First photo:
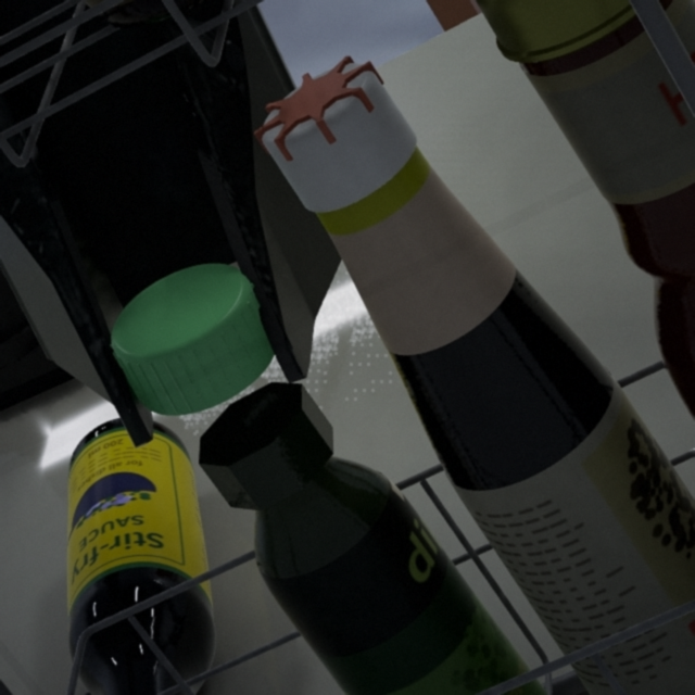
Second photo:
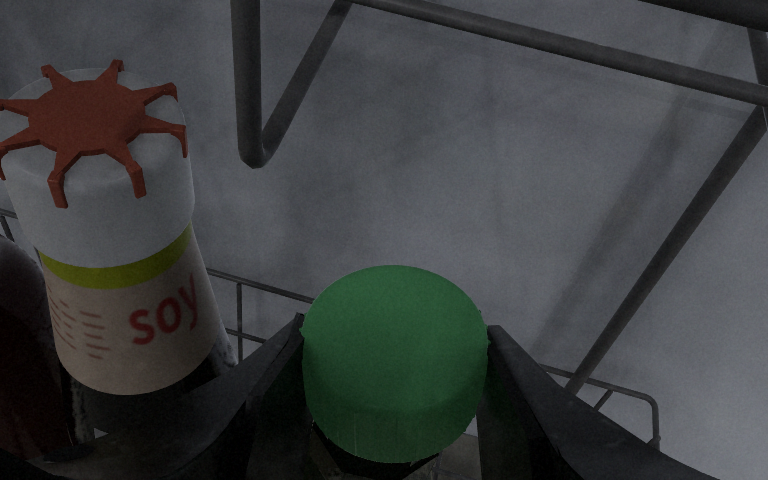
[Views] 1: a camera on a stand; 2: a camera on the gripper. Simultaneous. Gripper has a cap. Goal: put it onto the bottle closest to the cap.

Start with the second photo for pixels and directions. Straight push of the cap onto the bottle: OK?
No. Swing the cap's rear end 8° to the right and 3° toward the viewer, pivoting on its bottom. Then guide it straight on.
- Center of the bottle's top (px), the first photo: (249, 423)
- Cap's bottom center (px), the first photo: (209, 366)
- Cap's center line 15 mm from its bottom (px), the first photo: (182, 317)
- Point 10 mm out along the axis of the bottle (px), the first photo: (227, 392)
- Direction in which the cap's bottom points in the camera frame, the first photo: [0.38, 0.76, 0.52]
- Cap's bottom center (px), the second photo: (392, 382)
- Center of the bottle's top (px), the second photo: (380, 416)
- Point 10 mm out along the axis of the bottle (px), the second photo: (386, 396)
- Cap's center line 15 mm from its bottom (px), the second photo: (394, 338)
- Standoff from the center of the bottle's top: 18.0 mm
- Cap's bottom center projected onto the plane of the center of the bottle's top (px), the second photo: (381, 420)
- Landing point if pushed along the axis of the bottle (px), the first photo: (248, 422)
